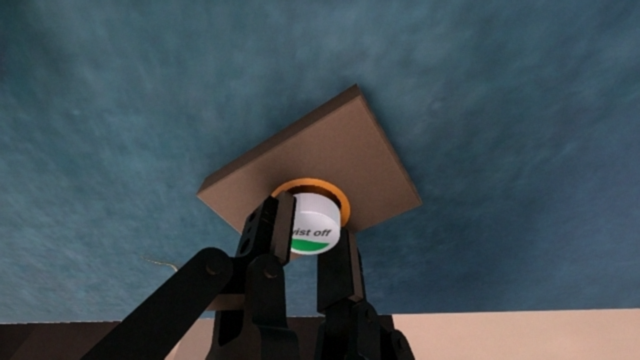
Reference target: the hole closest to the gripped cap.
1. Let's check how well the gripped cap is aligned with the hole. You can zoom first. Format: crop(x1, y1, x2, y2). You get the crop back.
crop(270, 140, 390, 260)
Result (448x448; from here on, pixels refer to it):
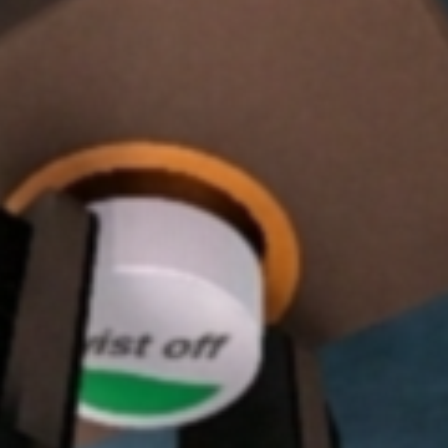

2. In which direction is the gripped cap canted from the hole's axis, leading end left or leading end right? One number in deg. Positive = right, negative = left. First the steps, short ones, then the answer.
Leading end at [142, 285]
10 mm back along its center line: [139, 341]
If it were straight, that would be at [138, 338]
The difference has a component of 0.5 px right
At about 7.68 px/mm, that's 0.5 / 7.68 = 0.1 mm
Its back end leans asin(0.1 / 10) = 1° that way, so its leading end points left
Answer: -1

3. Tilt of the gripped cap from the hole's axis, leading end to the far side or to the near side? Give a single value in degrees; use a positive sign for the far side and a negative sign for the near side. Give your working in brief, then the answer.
If it were straight, the gripped cap would be seen about 43° from end-on
It's seen about 47° from end-on
Its back end leans 47 - 43 = 4° to the far side, so its leading end points to the near side
Answer: -4
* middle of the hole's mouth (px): [144, 268]
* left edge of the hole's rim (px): [17, 260]
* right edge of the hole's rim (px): [270, 276]
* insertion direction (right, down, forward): [0.01, -0.58, 0.81]
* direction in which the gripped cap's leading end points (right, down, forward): [0.01, -0.64, 0.77]
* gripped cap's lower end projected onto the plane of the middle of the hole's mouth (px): [143, 268]
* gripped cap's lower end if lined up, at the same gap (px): [143, 285]
